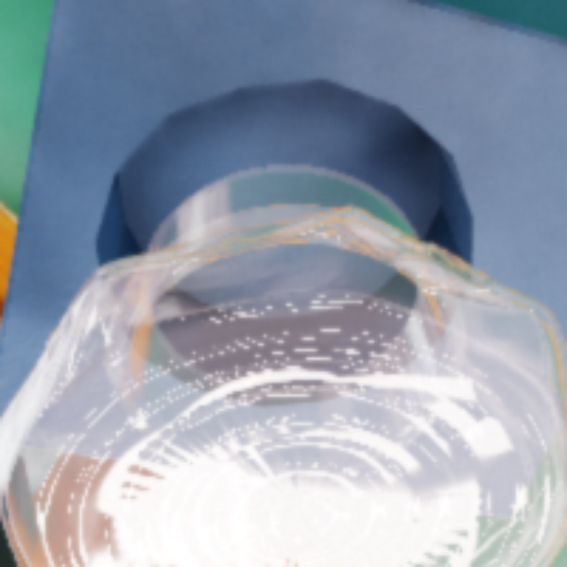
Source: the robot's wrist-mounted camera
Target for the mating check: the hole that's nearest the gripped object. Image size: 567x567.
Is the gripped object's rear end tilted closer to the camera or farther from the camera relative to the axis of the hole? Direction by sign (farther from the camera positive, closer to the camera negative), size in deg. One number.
+3
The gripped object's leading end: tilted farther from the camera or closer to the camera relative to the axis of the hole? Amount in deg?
Closer, 3 degrees
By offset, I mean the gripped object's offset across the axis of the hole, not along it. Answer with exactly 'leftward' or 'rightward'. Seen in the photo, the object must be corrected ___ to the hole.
rightward
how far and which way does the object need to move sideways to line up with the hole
0.9 mm right
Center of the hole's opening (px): (289, 259)
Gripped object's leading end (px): (285, 289)
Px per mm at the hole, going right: 6.5
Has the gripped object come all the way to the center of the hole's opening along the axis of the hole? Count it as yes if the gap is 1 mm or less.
No
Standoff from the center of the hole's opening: 8.2 mm
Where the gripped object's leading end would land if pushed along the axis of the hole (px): (283, 260)
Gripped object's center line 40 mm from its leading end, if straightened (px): (301, 498)
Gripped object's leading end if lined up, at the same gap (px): (292, 289)
